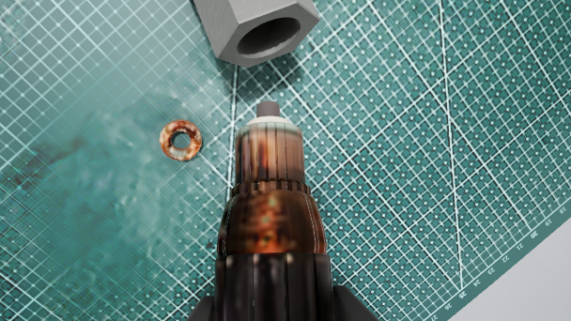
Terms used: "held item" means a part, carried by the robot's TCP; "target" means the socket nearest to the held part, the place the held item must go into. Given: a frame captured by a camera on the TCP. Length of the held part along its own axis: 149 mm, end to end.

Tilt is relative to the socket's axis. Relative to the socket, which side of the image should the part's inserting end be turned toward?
Left

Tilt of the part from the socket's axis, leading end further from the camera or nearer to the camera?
Further
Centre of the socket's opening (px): (269, 39)
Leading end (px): (267, 105)
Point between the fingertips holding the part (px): (273, 309)
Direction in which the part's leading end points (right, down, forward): [-0.03, -0.95, 0.31]

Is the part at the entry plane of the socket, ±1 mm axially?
No
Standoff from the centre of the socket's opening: 1.92 cm
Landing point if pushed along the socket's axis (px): (244, 48)
